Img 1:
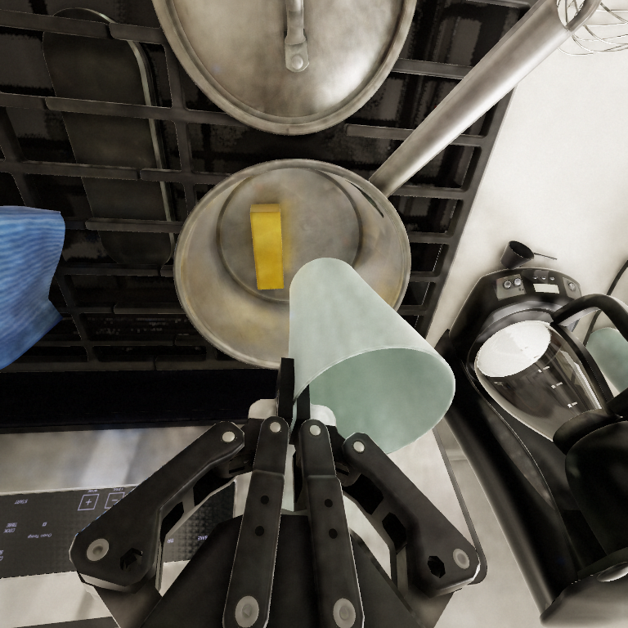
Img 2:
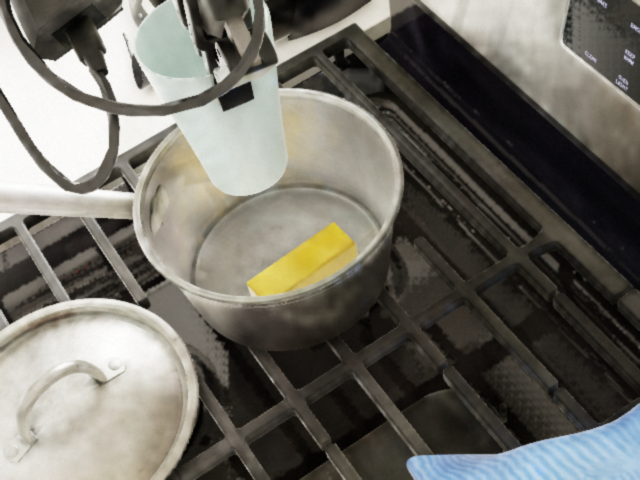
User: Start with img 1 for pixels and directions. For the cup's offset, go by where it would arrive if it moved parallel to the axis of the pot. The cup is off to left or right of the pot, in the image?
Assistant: Right
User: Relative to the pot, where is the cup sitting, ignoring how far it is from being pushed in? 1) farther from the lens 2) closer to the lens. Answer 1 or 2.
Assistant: 1
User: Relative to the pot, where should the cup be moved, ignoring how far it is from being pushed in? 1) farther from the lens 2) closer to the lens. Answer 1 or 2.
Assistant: 2
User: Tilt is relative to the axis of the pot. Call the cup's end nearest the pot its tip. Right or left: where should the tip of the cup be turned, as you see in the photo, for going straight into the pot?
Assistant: right
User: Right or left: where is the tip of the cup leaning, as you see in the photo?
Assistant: left
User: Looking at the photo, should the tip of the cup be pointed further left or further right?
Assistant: It should be pointed further right.
